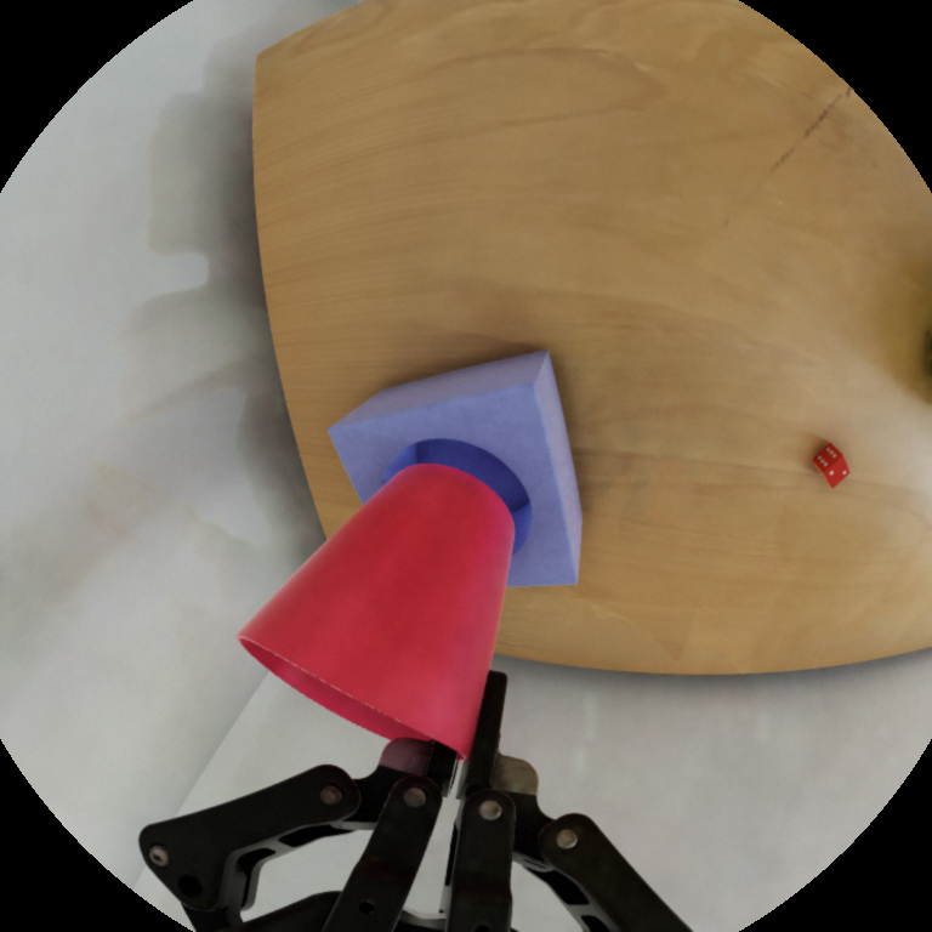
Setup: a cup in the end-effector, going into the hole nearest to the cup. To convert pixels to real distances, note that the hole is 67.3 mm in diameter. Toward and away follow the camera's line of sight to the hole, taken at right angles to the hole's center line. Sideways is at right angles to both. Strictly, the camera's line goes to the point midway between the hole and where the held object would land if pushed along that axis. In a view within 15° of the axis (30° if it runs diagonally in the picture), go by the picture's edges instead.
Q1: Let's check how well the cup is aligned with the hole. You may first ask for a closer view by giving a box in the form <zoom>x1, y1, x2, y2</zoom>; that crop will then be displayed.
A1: <zoom>200, 380, 620, 800</zoom>
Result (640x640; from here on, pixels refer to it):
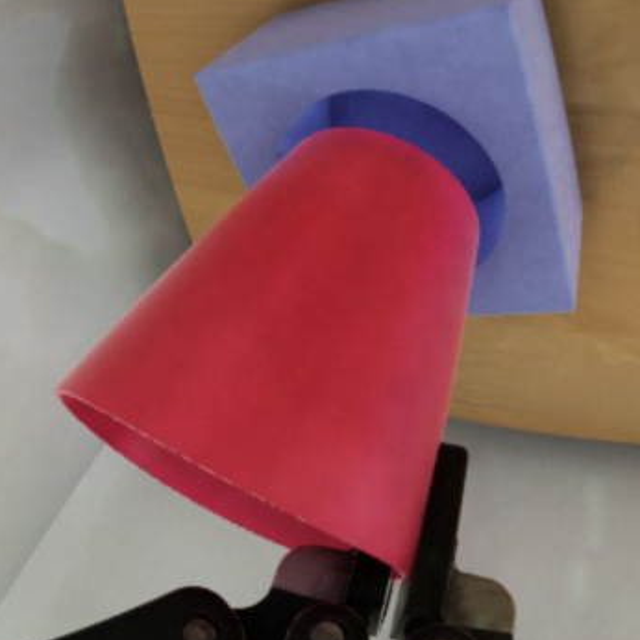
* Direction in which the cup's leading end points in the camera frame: [0.33, -0.60, 0.73]
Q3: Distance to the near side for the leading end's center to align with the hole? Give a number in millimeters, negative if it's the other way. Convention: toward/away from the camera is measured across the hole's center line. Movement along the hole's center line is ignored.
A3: -0.4
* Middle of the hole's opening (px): (385, 198)
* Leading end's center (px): (378, 211)
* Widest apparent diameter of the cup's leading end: 209 px
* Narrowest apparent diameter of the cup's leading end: 132 px
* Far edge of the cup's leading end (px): (351, 261)
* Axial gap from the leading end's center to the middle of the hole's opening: 6.3 mm
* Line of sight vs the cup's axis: 51 degrees
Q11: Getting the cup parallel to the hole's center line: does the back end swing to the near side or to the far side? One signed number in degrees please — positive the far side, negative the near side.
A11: -8
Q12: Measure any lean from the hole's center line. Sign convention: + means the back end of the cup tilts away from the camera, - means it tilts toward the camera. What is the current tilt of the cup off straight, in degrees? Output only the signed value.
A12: +8
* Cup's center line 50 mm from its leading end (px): (295, 365)
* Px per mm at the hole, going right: 3.6
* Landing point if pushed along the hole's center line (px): (385, 197)
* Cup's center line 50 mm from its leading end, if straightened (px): (302, 353)
